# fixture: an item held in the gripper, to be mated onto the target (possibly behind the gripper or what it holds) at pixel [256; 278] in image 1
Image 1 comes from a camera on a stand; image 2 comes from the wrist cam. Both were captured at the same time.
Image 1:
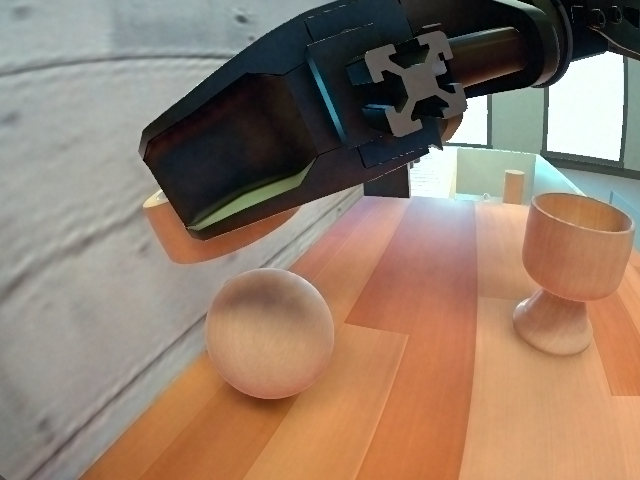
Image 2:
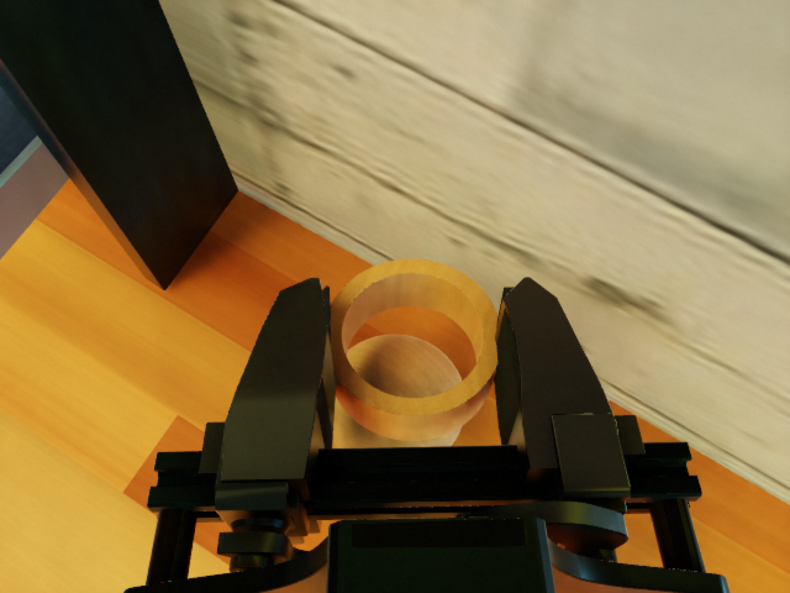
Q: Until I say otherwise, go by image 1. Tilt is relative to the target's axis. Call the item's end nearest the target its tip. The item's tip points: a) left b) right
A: b

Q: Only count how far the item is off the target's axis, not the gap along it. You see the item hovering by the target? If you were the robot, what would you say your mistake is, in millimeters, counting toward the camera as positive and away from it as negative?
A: -5 mm

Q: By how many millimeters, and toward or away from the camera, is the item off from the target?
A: 5 mm away from the camera.

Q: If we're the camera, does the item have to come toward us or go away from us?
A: toward us

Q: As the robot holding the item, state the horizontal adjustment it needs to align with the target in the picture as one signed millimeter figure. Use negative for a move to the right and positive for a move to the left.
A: -3 mm

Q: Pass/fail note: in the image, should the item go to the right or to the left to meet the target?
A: To the right

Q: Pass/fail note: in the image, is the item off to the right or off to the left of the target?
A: Off to the left
